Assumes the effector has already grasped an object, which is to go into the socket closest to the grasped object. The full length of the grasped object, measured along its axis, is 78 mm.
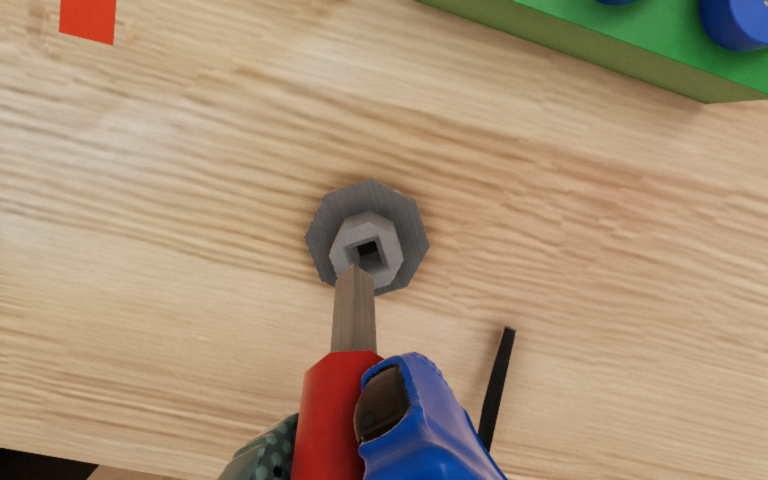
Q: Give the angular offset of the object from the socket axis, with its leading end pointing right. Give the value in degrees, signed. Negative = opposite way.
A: -4
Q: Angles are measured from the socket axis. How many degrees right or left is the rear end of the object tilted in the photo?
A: 4° right.
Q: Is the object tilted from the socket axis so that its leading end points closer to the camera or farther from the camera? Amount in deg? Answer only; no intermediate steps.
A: Closer, 18 deg
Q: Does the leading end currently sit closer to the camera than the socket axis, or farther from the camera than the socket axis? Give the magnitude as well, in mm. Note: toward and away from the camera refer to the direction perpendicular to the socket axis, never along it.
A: Closer, 4 mm
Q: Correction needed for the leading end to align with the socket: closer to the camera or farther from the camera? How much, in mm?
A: Farther, 4 mm
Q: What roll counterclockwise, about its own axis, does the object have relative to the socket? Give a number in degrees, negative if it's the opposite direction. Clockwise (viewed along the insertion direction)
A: 29
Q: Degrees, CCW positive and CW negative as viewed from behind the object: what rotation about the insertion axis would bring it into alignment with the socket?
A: -29°
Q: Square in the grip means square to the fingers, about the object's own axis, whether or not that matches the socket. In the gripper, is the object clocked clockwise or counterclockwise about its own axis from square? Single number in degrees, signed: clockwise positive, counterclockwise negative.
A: -9
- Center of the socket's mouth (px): (366, 257)
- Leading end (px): (354, 275)
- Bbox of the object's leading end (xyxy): [336, 260, 372, 289]
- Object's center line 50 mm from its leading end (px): (352, 455)
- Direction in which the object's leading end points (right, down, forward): [-0.05, -0.56, 0.83]
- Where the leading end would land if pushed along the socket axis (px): (358, 247)
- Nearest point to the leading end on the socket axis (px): (364, 288)
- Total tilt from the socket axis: 19 deg
